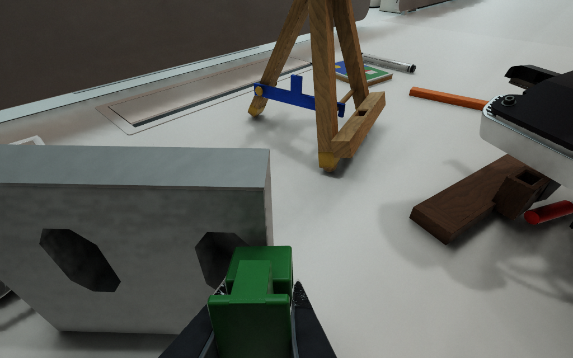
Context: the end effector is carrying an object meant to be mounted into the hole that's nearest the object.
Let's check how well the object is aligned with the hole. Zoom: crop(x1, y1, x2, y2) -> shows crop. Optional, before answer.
crop(160, 128, 390, 358)
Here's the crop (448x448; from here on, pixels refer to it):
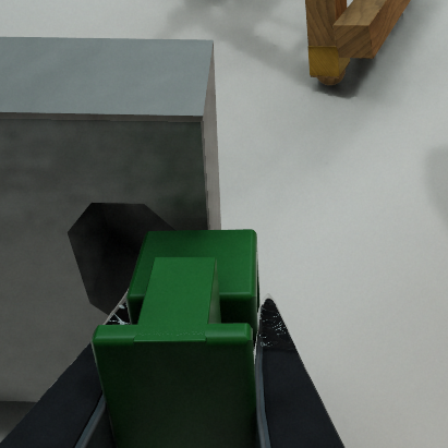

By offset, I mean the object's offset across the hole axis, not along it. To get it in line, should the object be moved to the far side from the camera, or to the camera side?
To the far side from the camera, 8 mm.

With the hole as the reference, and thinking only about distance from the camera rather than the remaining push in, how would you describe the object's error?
Closer to the camera than the target

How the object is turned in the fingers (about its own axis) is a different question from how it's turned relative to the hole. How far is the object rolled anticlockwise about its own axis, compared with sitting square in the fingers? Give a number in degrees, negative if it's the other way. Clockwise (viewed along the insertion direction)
2.9

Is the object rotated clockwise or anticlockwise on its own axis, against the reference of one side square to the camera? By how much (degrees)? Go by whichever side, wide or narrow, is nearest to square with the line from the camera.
anticlockwise, 10.1 degrees

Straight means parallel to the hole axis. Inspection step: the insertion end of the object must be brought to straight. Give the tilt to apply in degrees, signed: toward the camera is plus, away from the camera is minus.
13.0°

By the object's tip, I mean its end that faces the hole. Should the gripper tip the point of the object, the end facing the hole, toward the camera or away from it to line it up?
Toward the camera

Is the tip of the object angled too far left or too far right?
Too far right

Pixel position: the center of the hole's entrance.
[132, 271]

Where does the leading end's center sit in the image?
[206, 280]

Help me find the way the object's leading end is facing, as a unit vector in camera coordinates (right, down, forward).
[0.03, -0.43, 0.90]

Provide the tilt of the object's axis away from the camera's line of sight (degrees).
44.1 degrees

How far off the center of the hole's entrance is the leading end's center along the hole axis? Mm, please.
5 mm

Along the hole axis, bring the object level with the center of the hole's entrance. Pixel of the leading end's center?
[208, 258]

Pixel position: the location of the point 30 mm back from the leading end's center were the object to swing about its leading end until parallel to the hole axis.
[190, 443]
